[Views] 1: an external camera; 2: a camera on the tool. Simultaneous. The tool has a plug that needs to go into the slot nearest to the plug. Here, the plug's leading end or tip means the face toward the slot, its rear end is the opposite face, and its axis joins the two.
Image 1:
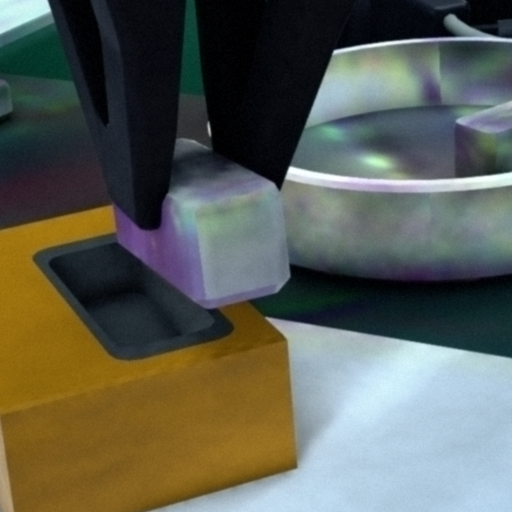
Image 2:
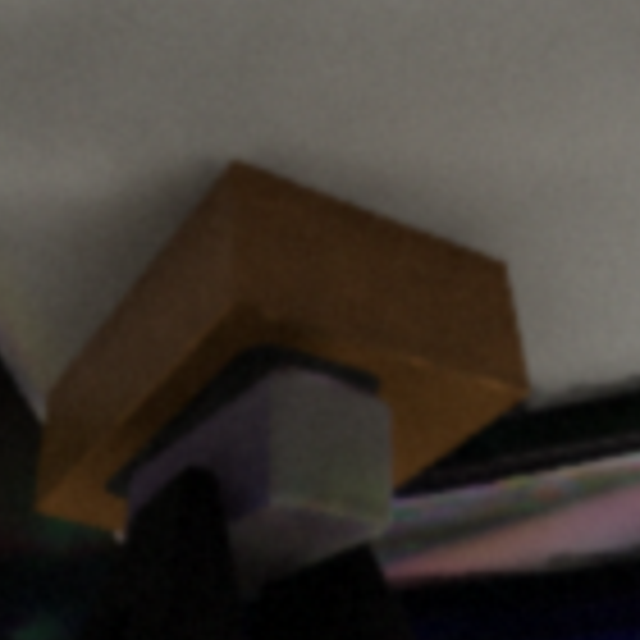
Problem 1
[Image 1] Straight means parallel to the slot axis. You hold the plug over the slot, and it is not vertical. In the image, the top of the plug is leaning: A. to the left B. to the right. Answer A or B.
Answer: A
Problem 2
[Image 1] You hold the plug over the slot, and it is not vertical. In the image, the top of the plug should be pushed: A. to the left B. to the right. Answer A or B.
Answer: B
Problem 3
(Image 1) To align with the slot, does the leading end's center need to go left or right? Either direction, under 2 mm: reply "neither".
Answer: left
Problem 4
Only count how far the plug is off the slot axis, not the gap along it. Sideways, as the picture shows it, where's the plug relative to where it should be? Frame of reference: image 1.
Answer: Too far right
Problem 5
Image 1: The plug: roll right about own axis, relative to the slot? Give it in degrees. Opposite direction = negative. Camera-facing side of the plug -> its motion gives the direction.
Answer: -0.2
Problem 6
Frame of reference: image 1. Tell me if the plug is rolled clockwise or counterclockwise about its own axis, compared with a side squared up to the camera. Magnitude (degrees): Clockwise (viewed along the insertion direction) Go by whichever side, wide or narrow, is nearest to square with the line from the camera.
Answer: counterclockwise, 18.3°
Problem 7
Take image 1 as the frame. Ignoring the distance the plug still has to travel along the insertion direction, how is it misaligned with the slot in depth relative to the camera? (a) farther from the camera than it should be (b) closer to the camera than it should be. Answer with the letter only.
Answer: b
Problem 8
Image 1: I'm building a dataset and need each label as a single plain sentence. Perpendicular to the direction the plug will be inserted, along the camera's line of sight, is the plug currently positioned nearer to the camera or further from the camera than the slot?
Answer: It is positioned nearer to the camera.
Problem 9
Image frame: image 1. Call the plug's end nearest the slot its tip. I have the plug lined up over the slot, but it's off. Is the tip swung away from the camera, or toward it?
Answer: Toward the camera.
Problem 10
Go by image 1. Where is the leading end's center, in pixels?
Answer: [201, 270]
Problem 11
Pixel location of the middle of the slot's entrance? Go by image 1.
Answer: [127, 290]
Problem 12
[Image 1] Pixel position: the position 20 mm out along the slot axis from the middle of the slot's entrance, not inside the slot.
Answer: [113, 171]
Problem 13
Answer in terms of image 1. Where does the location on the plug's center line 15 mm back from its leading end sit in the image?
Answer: [188, 172]
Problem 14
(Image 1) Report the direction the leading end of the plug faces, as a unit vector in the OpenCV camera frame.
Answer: [0.12, 0.96, 0.26]
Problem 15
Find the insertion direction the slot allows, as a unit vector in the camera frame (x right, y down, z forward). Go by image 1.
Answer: [0.08, 0.93, 0.36]
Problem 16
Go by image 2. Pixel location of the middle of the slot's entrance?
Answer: [230, 442]
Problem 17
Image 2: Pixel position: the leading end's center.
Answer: [249, 432]
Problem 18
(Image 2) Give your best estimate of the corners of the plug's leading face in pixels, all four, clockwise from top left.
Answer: [129, 464], [279, 354], [394, 389], [227, 490]
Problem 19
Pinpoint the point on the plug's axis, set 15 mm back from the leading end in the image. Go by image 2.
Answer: [243, 555]
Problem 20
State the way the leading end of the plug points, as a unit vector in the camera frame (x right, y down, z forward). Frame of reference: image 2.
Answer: [0.02, -0.74, 0.67]
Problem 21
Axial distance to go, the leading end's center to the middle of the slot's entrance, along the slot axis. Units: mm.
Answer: 8.3 mm
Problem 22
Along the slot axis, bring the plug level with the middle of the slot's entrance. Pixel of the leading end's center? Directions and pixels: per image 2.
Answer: [249, 371]
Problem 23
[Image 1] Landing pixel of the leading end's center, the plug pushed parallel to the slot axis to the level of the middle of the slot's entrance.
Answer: [205, 321]
